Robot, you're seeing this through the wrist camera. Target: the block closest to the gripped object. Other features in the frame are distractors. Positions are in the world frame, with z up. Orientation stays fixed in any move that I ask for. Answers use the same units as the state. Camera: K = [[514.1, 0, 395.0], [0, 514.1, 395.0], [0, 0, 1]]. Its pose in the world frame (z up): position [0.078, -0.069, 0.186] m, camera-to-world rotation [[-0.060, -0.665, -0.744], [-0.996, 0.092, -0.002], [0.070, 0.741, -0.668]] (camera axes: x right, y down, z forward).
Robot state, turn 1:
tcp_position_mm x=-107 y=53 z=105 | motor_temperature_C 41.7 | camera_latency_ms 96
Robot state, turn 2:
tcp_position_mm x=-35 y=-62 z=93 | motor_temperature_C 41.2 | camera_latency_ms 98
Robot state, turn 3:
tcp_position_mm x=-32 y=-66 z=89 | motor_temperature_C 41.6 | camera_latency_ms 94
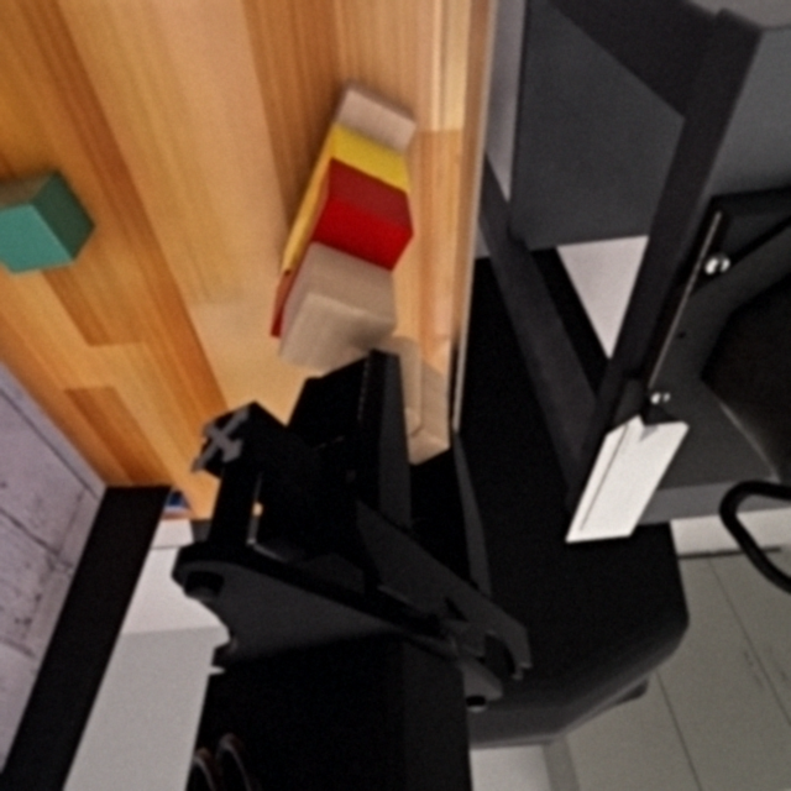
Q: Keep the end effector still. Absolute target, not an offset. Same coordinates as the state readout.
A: x=-32 y=-66 z=89
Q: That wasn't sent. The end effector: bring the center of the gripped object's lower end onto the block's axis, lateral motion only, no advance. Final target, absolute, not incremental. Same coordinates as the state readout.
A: x=-30 y=-51 z=89
